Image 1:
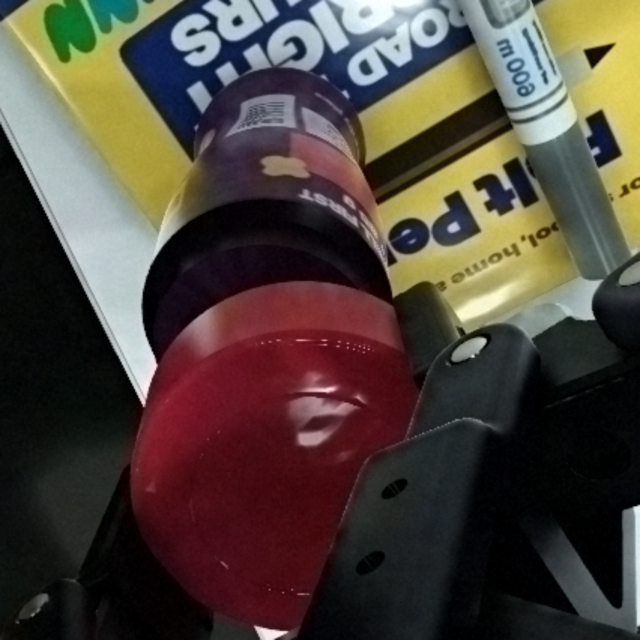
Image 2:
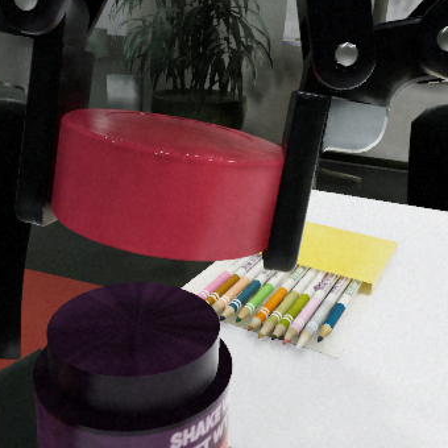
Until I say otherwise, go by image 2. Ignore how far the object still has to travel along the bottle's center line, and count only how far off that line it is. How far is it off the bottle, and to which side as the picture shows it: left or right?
7 mm to the right
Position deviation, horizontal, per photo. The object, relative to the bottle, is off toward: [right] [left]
Right
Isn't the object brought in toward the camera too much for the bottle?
Yes
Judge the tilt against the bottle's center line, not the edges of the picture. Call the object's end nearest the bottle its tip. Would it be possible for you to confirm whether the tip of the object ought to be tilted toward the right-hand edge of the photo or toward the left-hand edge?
It ought to be tilted toward the right-hand edge.
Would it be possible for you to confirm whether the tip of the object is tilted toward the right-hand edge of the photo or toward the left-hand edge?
It is tilted toward the left-hand edge.
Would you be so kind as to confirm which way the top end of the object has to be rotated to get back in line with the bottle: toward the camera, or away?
Toward
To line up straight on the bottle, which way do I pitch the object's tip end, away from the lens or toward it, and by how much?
Away from the lens, 4.2°
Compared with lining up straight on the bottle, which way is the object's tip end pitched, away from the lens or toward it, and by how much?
Toward the lens, 4.2°
